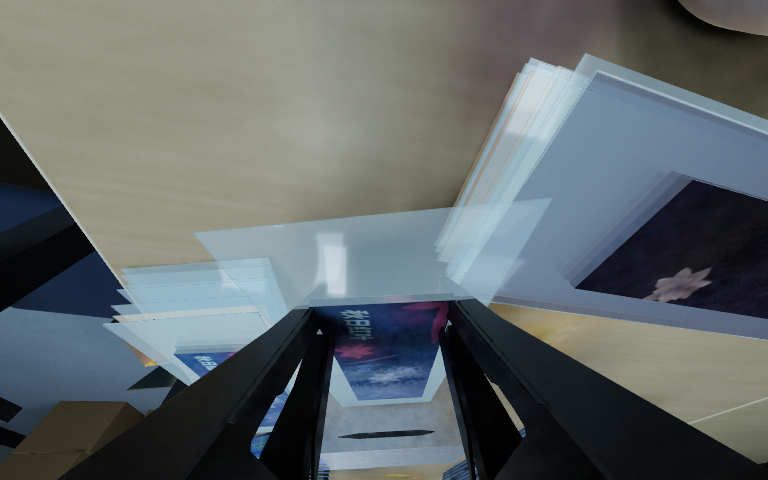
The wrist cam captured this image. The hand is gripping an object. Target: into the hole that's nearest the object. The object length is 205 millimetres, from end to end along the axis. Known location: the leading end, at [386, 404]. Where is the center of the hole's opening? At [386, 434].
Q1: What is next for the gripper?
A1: Swing the object's back end 7.7° up in the image, pivoting on its leading end. Shift the object 19.6 mm down in the image. Then guide it straight in.
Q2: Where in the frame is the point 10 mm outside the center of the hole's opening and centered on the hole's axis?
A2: [386, 430]
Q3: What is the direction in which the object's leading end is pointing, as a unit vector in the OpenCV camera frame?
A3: [0.02, 0.71, 0.70]
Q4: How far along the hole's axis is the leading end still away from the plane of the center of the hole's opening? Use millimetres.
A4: Unclear from nearly end-on: probably 0 to 6 mm. A side view would settle it.
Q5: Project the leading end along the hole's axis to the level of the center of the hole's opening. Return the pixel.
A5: [386, 404]
